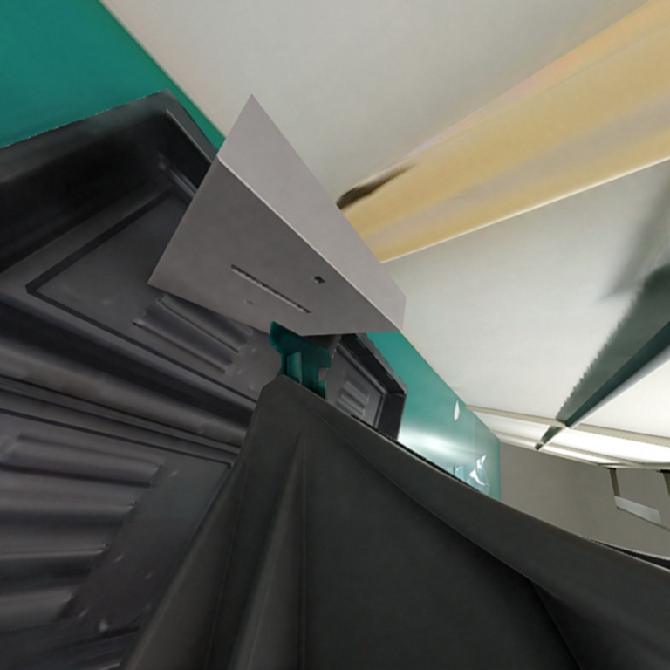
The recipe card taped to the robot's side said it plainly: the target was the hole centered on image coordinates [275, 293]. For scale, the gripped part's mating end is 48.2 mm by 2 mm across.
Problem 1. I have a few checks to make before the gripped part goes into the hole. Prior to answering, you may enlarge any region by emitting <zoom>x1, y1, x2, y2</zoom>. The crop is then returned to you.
<zoom>220, 210, 430, 420</zoom>
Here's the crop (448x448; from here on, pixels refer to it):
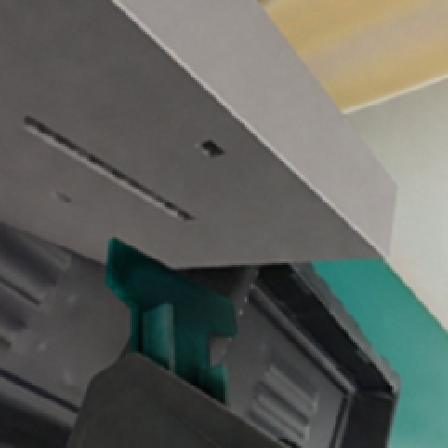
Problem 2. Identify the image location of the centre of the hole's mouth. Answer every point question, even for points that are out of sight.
[119, 178]
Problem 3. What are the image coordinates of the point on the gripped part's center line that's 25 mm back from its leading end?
[182, 361]
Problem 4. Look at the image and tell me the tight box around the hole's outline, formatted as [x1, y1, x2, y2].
[15, 115, 197, 221]
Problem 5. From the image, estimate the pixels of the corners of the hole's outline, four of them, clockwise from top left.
[15, 123], [27, 115], [197, 218], [182, 221]
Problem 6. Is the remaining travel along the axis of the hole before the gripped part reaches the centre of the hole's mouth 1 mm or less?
no
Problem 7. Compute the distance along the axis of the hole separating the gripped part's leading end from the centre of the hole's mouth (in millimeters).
20.3 mm
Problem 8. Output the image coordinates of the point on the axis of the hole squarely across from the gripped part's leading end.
[96, 247]
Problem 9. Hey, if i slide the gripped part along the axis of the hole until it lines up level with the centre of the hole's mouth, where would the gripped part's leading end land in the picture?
[197, 207]
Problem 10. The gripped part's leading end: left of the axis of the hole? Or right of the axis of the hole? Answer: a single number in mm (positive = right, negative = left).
22.8
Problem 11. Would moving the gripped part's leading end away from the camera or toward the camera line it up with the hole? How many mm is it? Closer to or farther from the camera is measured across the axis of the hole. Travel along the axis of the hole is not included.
toward, 2.3 mm
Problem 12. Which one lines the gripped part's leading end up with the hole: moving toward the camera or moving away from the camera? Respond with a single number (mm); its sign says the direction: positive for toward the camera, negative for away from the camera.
2.3
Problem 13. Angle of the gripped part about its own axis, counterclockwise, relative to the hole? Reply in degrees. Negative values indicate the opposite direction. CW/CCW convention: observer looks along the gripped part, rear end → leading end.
-4.3
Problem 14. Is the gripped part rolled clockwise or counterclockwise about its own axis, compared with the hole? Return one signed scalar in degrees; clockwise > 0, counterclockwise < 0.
4.3
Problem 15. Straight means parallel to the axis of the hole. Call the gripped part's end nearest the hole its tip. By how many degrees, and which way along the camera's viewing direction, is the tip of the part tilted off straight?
18.4° away from the camera
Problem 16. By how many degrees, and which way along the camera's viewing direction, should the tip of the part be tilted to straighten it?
18.4° toward the camera
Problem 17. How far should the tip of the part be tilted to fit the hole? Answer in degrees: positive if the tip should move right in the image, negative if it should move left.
+12.7°
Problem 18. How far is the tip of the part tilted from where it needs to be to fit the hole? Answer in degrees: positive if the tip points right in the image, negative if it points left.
-12.7°
